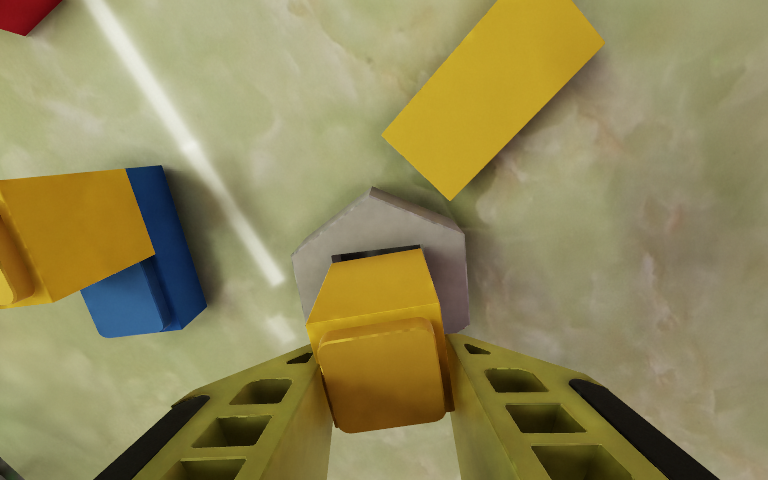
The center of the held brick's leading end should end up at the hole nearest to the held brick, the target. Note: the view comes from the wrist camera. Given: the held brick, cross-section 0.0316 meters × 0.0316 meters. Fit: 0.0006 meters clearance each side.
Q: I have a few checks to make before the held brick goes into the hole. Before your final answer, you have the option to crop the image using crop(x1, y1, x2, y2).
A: crop(300, 160, 500, 360)
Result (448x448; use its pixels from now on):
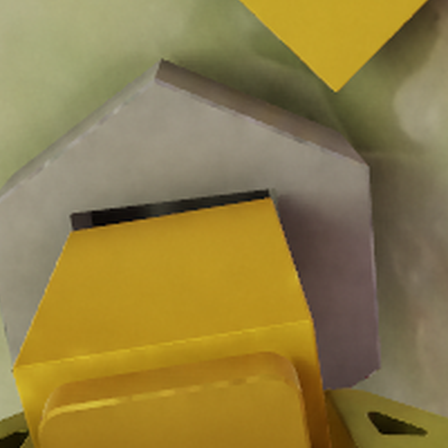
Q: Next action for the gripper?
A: Turn the held brick 3° clockwise, as seen from its back end. Then push it straight in.
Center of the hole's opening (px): (185, 295)
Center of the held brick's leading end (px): (188, 306)
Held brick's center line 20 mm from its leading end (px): (187, 376)
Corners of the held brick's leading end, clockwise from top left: (68, 231), (271, 197), (299, 375), (111, 404)
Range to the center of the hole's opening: 12.0 cm
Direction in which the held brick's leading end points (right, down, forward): [0.00, -0.30, 0.95]
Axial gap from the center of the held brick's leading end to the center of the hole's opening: 3.2 mm
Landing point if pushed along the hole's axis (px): (188, 297)
